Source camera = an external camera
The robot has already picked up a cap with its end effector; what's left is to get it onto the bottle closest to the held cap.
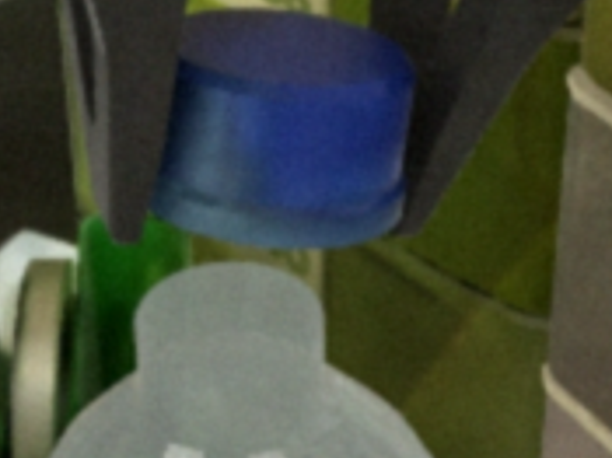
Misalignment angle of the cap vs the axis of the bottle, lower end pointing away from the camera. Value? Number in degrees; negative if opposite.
-13

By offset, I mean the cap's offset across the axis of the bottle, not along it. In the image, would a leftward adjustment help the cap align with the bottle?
Yes

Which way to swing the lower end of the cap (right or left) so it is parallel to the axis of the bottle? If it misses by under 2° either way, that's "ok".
Right

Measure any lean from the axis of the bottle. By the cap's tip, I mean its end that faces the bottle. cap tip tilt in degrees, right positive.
-9

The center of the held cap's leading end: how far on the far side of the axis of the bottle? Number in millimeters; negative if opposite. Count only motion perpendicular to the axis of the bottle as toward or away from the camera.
-2.8
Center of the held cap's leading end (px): (263, 192)
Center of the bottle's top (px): (228, 318)
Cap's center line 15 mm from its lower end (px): (278, 82)
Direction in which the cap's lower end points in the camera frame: [-0.06, 0.90, 0.44]

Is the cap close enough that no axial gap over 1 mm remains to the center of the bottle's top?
No
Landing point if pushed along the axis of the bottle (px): (267, 329)
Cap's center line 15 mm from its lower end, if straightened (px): (261, 94)
